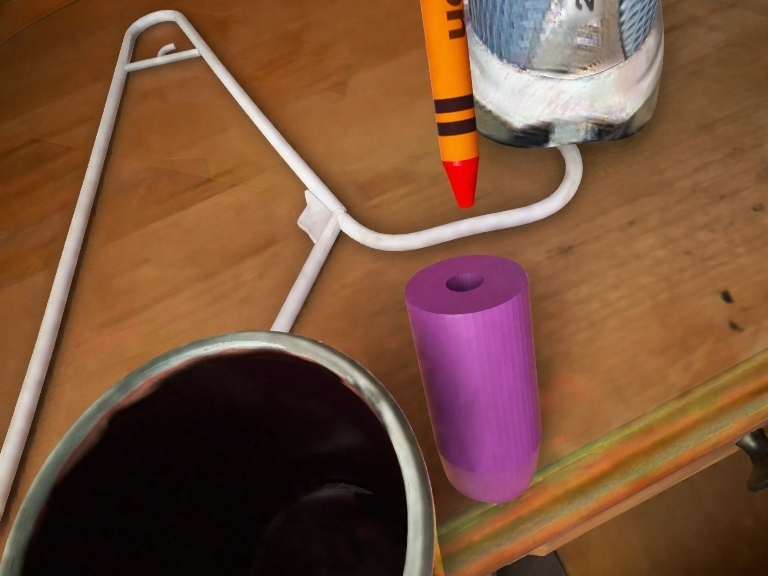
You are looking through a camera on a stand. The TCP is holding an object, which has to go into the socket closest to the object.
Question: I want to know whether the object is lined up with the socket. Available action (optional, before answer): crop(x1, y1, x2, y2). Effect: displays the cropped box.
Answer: crop(340, 70, 620, 350)
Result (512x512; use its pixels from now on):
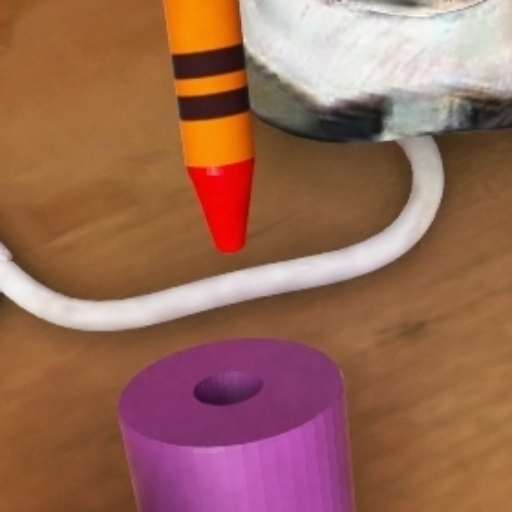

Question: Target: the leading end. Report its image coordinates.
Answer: [231, 250]

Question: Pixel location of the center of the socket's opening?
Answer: [227, 387]

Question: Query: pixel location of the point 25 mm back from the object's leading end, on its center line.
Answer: [205, 35]

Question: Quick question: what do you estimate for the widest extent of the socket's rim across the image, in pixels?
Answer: 70 px

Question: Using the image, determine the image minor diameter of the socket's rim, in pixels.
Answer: 33 px

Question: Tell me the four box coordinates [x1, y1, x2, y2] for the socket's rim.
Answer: [193, 371, 262, 405]

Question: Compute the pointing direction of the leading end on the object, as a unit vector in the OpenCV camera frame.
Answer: [0.17, 0.91, 0.38]

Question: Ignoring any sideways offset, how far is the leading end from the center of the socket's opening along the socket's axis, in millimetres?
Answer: 17.9 mm

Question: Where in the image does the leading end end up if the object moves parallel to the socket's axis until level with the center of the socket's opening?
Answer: [249, 379]

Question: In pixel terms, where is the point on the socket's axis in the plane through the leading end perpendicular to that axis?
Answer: [208, 258]

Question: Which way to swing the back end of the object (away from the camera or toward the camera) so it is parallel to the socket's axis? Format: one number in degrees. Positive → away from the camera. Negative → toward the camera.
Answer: -5

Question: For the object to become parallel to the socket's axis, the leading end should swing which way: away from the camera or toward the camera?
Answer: away

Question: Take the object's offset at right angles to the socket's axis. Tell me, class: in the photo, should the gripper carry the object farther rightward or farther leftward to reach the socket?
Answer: It should carry it farther leftward.

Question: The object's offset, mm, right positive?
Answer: 2.8 mm

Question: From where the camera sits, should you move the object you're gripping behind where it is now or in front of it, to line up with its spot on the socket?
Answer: In front

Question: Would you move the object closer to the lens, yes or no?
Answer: Yes
